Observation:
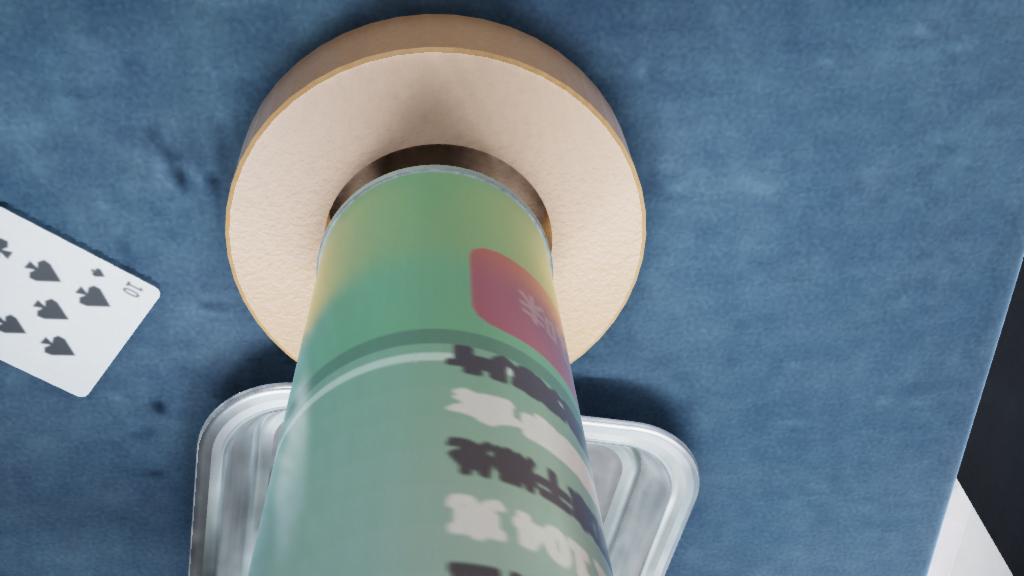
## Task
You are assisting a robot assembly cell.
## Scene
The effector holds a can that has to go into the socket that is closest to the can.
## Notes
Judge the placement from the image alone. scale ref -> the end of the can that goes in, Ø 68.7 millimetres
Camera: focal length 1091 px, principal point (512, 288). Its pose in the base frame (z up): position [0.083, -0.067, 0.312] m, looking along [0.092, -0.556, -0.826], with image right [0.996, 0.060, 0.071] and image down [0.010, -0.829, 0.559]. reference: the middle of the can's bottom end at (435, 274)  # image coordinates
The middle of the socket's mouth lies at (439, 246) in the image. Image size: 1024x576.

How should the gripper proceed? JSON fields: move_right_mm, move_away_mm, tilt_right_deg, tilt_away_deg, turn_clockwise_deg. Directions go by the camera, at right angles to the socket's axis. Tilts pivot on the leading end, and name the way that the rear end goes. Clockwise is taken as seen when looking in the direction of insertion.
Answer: {"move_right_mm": 1.2, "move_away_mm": 1.2, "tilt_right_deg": 1, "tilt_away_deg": 7, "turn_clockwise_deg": 0}
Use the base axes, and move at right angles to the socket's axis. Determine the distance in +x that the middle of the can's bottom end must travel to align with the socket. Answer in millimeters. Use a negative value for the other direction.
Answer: 1.3
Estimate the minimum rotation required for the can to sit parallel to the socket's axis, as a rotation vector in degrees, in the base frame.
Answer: [7, 1, 0]
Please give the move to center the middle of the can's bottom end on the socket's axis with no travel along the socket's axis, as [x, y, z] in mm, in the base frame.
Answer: [1.3, -1.1, 0.0]
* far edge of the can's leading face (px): (438, 374)
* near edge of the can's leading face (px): (432, 164)
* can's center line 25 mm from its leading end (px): (435, 315)
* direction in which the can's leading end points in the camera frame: [-0.06, -0.45, 0.89]
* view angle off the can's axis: 26 degrees
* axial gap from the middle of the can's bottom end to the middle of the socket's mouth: 17.3 mm
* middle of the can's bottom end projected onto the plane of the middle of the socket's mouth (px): (434, 243)
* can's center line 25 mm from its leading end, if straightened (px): (436, 324)
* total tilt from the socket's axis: 7 degrees
